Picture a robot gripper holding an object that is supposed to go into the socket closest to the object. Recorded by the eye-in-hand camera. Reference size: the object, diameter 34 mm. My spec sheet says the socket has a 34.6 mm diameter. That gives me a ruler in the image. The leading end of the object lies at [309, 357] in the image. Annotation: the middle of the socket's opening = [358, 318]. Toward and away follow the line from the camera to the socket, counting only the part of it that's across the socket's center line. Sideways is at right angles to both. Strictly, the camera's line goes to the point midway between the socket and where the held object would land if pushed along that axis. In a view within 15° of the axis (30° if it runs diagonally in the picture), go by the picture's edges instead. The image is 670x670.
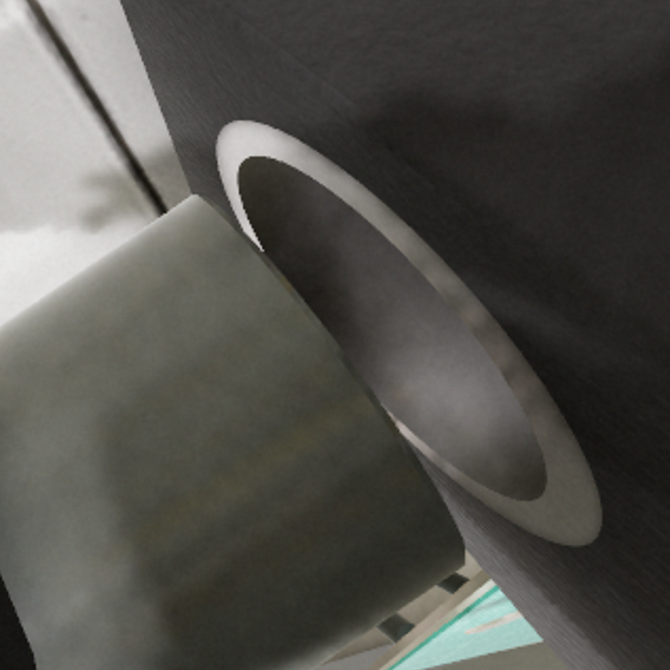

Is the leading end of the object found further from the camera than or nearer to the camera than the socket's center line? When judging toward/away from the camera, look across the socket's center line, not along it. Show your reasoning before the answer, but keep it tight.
Leading end at [309, 357], socket at [358, 318]
Gap along the axis ≈ 5.9 mm
Pushed straight in, it lands at [364, 317]
Its miss has a component of 5.3 px nearer to the camera
Scale that way ≈ 3.13 px/mm
Offset = 5.3 / 3.13 = 1.7 mm
Answer: Nearer
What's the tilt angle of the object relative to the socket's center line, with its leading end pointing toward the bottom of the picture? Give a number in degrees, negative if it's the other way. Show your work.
Leading end at [309, 357]
20 mm back along its center line: [114, 490]
If it were straight, that would be at [116, 502]
The difference has a component of 10.6 px toward the top of the picture
At about 12.83 px/mm, that's 10.6 / 12.83 = 0.8 mm
Its rear end leans asin(0.8 / 20) = 2° that way, so its leading end points toward the bottom of the picture
Answer: 2
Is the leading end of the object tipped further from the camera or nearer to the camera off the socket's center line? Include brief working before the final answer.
If it were straight, the object would be seen about 80° from end-on
It's seen about 84° from end-on
Its rear end leans 84 - 80 = 4° further from the camera, so its leading end points nearer to the camera
Answer: Nearer
